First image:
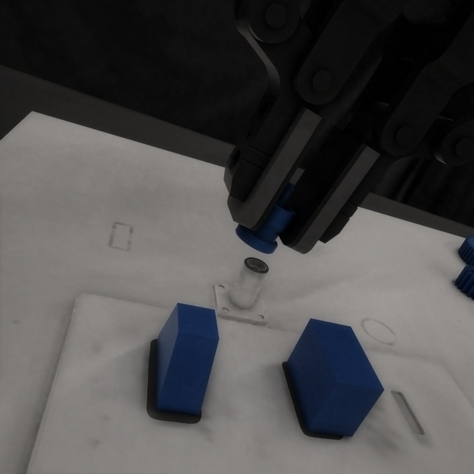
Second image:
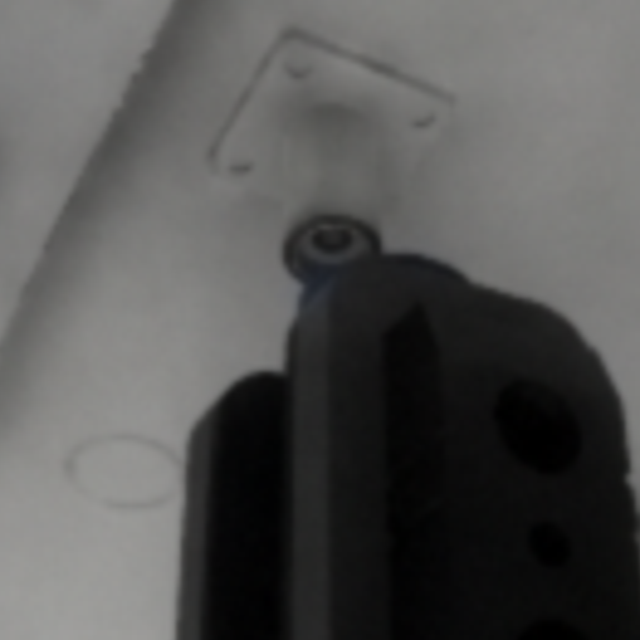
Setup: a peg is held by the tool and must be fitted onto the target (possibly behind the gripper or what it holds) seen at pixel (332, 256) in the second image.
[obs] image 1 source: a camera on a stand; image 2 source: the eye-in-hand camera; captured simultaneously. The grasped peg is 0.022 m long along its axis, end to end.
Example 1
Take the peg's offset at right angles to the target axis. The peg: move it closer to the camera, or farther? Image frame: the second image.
Farther

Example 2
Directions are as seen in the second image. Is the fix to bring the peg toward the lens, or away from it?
Away from the lens, 0.8 mm.

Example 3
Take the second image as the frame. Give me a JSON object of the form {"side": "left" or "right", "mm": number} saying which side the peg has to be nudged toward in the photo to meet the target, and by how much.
{"side": "left", "mm": 4.2}

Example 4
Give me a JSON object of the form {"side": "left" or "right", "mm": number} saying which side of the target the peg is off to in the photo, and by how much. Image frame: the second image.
{"side": "right", "mm": 4.2}

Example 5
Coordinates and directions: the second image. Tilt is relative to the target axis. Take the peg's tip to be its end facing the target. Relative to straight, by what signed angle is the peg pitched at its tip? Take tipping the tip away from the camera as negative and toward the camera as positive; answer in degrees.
+13°

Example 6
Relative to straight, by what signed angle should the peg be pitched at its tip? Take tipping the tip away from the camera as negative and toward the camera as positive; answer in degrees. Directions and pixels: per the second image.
-13°

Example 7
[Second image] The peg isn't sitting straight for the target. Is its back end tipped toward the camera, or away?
Away
